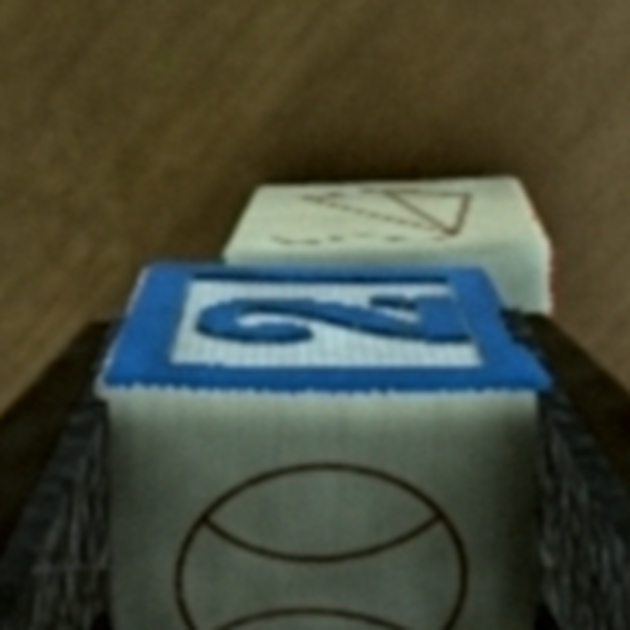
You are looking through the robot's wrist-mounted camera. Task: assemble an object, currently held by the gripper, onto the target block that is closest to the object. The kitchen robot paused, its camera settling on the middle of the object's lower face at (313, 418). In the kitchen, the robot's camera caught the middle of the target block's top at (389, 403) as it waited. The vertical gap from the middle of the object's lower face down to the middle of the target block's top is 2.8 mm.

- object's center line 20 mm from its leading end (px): (318, 519)
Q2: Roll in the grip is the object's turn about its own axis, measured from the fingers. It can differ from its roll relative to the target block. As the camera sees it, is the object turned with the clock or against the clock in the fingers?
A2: with
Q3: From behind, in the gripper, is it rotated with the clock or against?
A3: with
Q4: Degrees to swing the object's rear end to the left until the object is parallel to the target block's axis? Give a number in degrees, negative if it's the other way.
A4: 5
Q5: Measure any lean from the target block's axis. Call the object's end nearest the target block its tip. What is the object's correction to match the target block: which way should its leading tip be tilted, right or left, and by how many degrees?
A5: Right, 5 degrees
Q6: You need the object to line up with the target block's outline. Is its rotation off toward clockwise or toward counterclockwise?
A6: It's off toward clockwise.
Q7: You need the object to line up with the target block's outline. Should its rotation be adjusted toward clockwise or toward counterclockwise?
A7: It should be adjusted toward counterclockwise.
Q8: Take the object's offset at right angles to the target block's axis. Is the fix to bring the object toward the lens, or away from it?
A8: Toward the lens, 0.9 mm.
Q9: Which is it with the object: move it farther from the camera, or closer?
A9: Move it closer to the camera, 0.9 mm.
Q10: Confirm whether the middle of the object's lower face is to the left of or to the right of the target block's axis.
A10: left
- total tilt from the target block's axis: 5 degrees
